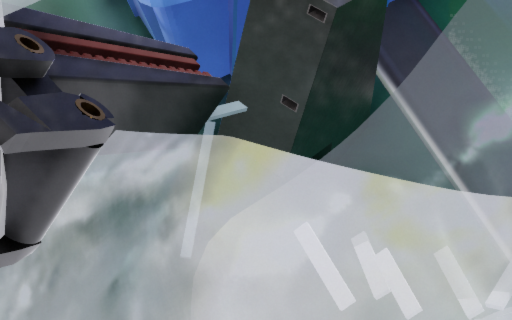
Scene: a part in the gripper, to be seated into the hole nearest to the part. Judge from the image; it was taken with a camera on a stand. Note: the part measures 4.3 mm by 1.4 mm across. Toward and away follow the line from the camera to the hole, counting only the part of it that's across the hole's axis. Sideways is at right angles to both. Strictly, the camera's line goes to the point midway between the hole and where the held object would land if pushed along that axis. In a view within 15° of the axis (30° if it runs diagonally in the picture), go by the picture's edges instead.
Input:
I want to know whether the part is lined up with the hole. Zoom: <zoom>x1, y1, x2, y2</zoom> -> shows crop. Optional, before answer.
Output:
<zoom>170, 30, 320, 180</zoom>
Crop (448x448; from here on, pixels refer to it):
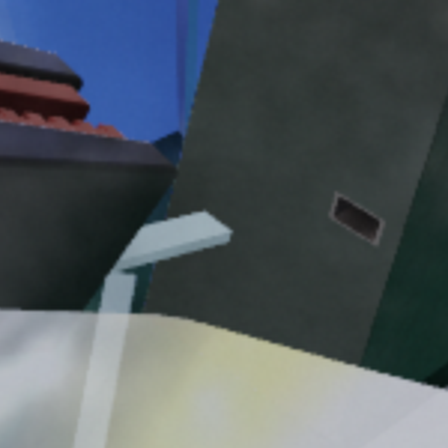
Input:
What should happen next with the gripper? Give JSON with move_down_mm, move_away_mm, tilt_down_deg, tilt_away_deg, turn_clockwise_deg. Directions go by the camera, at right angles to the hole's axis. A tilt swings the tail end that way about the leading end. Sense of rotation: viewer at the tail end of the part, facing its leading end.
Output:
{"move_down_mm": 7.5, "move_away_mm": -0.1, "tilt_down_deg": 10, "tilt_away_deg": 6, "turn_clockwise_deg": -1}
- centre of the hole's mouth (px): (356, 219)
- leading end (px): (216, 226)
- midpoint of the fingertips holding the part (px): (34, 201)
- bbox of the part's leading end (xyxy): [200, 211, 232, 242]
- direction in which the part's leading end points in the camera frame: [0.61, -0.21, 0.77]
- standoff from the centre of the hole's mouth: 20.9 mm
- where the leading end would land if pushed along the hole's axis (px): (323, 164)
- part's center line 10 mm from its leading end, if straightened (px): (160, 259)
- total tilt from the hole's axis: 11 degrees
